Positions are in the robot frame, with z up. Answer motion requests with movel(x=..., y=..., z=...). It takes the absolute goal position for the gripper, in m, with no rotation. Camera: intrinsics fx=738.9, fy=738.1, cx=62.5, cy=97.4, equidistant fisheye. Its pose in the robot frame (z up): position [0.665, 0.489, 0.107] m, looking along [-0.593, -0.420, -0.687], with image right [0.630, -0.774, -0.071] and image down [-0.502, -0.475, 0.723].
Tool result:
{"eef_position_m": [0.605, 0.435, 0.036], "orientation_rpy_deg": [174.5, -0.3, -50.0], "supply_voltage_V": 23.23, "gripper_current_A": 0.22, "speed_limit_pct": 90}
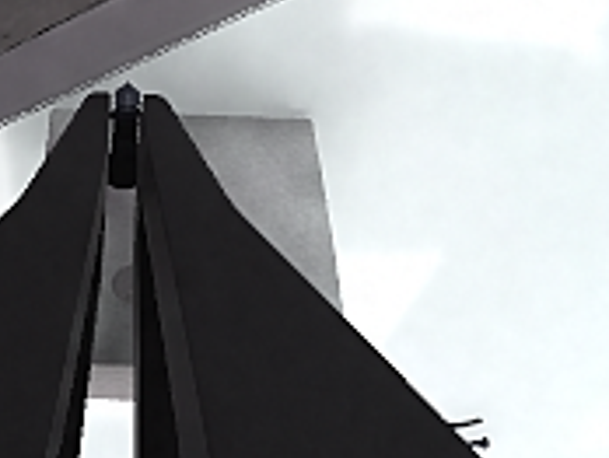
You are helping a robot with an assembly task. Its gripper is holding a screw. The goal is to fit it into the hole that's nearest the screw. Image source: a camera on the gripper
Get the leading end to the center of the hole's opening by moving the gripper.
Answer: movel(x=0.585, y=0.414, z=0.039)
